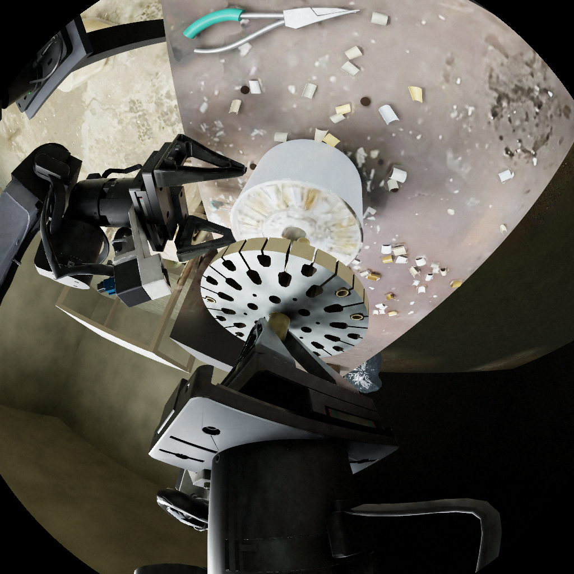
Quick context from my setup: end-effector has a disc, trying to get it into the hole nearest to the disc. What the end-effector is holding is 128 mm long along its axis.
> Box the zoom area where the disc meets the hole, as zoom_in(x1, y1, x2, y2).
zoom_in(270, 210, 370, 310)
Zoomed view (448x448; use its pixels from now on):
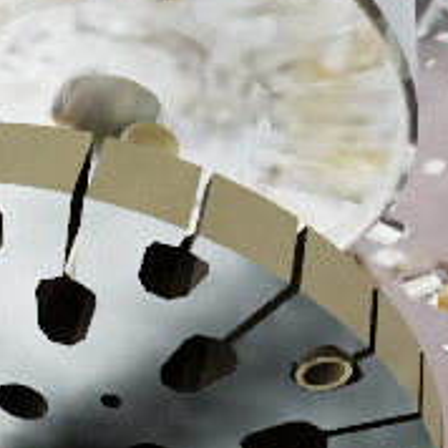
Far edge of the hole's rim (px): (102, 153)
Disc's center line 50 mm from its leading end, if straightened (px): (107, 339)

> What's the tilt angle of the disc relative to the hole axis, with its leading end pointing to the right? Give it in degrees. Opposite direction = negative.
3
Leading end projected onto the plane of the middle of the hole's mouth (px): (152, 133)
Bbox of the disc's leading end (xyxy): [120, 120, 180, 169]
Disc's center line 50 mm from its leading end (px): (99, 309)
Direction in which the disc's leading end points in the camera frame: [0.24, -0.73, 0.64]
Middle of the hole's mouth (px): (109, 117)

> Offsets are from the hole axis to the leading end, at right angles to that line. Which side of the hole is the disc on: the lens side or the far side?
the far side

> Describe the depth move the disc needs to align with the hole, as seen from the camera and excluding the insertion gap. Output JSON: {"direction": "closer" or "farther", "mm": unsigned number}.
{"direction": "closer", "mm": 1.9}

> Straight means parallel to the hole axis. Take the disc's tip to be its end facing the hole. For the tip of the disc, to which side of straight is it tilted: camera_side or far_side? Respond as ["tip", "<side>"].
["tip", "far_side"]

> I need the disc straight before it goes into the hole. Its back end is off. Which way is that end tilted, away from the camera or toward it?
Toward the camera.
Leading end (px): (150, 145)
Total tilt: 10 deg
